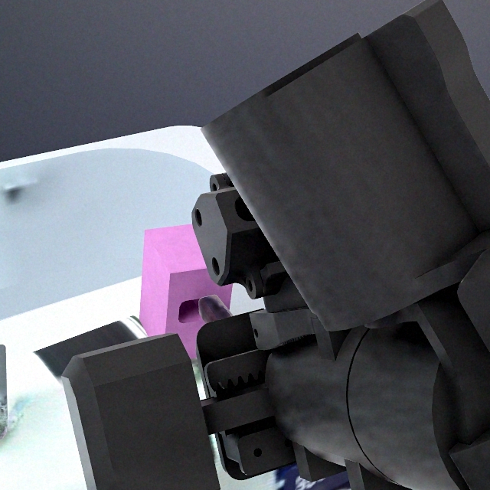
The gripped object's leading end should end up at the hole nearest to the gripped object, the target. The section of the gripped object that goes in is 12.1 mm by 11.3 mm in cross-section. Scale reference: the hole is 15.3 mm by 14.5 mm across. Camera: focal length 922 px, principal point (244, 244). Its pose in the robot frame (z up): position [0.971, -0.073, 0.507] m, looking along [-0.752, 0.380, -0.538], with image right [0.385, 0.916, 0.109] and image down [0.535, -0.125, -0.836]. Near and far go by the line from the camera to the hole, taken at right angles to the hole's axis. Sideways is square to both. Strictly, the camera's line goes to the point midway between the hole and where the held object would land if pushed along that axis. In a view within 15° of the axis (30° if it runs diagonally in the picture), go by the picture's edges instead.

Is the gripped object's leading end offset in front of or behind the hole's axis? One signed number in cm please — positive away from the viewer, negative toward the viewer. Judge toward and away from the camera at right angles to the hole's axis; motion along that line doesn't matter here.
-0.57

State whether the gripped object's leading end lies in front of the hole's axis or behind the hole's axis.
In front

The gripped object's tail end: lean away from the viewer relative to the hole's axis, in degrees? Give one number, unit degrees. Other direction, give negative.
-6

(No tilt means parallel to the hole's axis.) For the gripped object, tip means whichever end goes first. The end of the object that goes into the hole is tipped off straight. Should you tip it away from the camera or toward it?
toward

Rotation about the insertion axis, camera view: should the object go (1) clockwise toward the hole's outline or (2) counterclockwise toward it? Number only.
1

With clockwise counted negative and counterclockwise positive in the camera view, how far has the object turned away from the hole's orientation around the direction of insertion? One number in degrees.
+6°

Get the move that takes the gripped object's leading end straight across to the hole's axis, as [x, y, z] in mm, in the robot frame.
[0.0, -4.4, -8.9]

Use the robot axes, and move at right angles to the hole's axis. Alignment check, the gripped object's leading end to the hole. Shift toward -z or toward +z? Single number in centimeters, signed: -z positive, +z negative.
0.89

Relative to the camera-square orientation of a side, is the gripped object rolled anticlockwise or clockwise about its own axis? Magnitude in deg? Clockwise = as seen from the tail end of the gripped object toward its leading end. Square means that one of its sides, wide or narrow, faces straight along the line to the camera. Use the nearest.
27° clockwise

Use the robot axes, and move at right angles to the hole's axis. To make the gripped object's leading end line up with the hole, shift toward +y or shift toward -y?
-y
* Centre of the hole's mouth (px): (192, 310)
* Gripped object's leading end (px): (207, 303)
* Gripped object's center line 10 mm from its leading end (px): (214, 313)
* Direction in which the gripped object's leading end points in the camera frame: [-0.38, -0.44, 0.81]
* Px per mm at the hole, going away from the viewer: 1.4

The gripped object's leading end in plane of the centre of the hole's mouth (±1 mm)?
No
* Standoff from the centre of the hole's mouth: 0.70 cm
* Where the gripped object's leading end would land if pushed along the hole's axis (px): (202, 295)
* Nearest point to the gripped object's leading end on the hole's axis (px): (197, 318)
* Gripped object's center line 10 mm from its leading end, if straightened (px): (214, 315)
